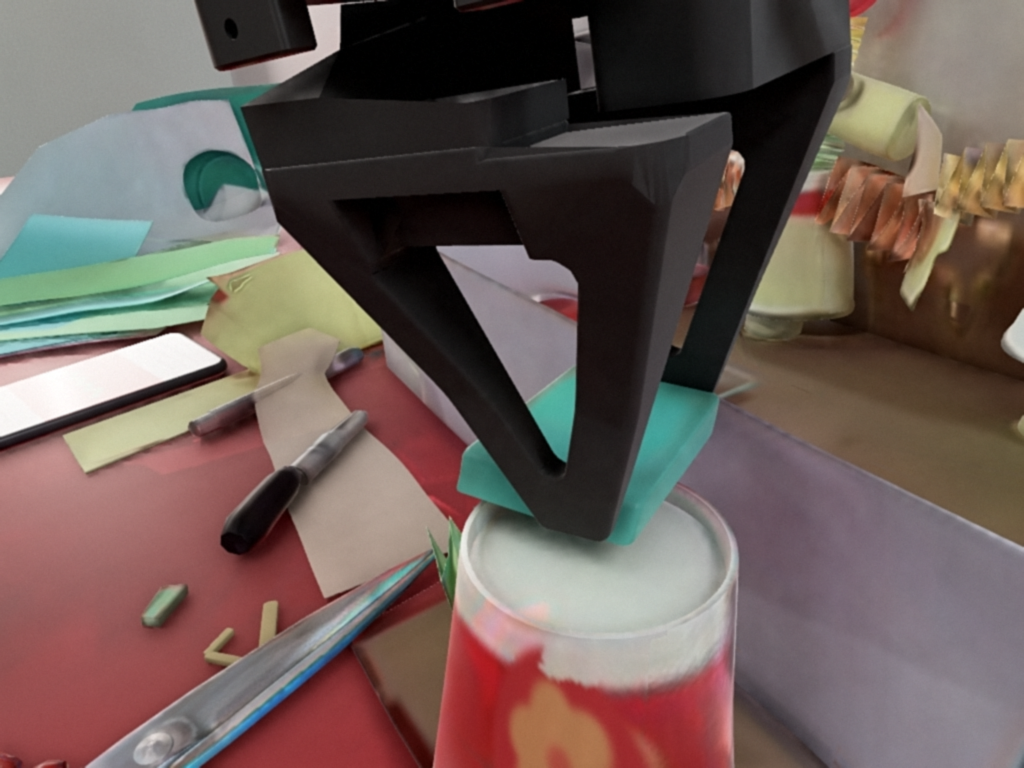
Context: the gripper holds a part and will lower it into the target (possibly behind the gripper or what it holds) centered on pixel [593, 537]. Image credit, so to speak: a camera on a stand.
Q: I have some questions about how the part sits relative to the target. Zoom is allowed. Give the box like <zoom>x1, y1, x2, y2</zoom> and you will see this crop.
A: <zoom>350, 190, 830, 670</zoom>
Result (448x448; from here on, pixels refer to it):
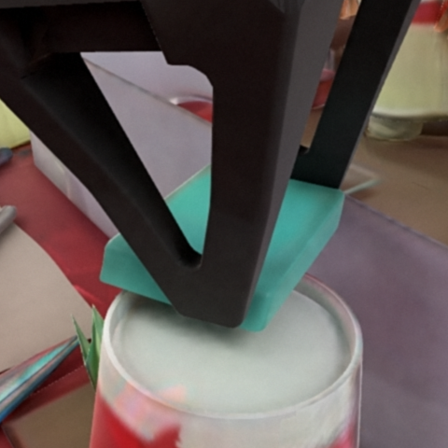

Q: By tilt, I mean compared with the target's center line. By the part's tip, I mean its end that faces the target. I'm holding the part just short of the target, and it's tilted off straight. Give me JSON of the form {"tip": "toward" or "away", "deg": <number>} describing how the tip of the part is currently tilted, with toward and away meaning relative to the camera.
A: {"tip": "away", "deg": 2}

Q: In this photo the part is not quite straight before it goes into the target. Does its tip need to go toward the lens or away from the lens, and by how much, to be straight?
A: Toward the lens, 2°

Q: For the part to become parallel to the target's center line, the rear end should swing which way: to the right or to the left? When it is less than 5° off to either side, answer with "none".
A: none

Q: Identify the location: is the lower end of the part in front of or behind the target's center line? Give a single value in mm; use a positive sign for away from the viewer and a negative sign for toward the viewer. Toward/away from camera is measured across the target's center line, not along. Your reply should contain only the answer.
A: 22

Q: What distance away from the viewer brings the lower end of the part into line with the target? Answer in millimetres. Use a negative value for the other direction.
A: -22
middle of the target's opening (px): (227, 323)
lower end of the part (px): (223, 252)
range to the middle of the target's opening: 14.5 cm
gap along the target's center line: 4 mm
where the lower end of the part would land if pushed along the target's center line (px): (224, 265)
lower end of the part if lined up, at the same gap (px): (227, 309)
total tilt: 2°
